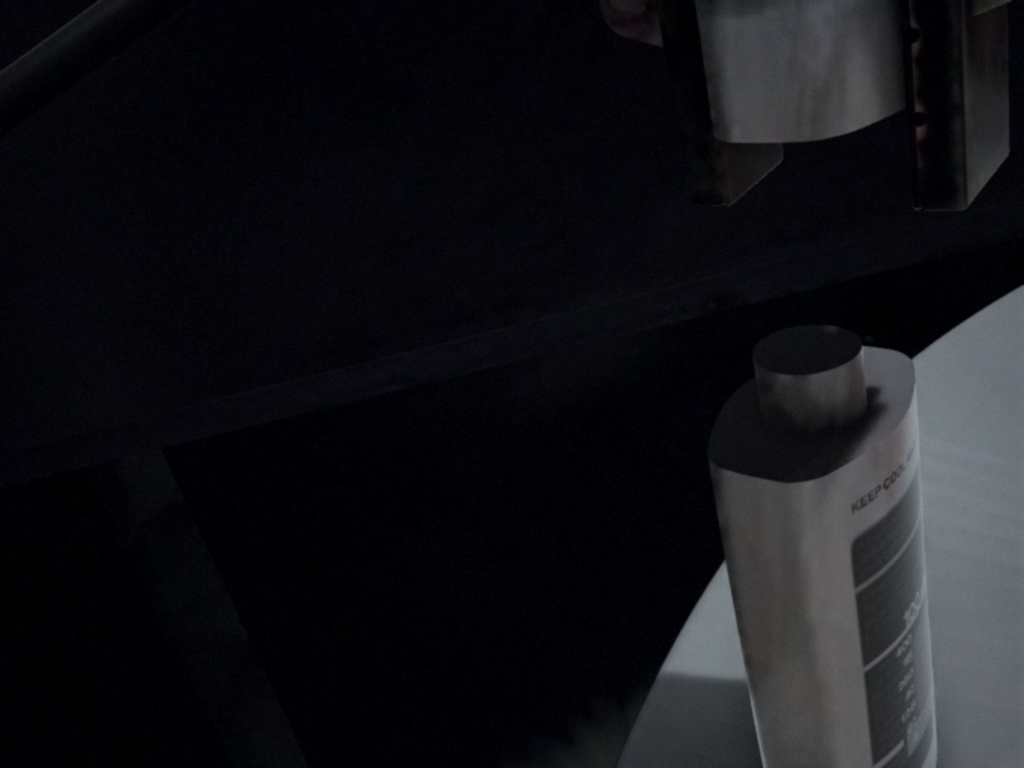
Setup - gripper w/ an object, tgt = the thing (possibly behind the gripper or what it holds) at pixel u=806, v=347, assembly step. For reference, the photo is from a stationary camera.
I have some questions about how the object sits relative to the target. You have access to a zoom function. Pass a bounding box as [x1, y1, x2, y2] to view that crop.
[514, 0, 1024, 510]
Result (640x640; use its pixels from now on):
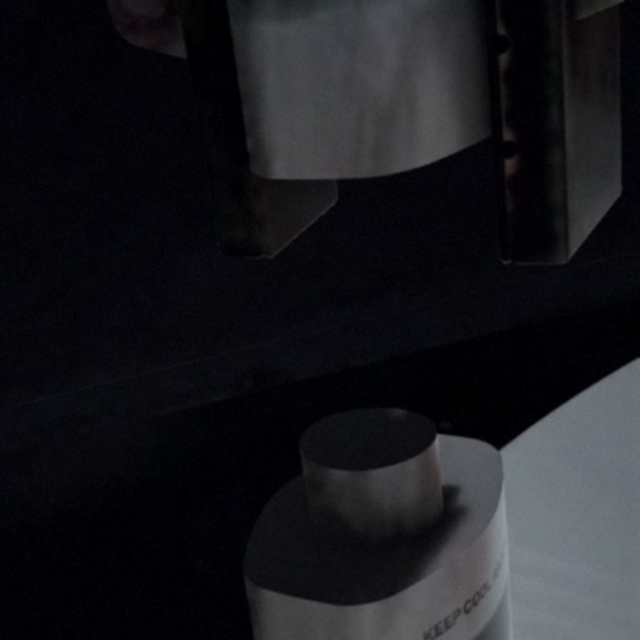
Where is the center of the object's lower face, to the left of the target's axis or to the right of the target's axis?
Right
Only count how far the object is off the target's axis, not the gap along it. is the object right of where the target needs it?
yes
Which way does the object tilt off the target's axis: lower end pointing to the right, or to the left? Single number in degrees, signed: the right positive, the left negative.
0
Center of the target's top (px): x=367, y=436
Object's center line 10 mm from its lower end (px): x=398, y=28
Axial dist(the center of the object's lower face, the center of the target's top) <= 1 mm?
No
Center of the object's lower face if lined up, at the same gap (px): x=333, y=129
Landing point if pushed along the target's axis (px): x=432, y=424
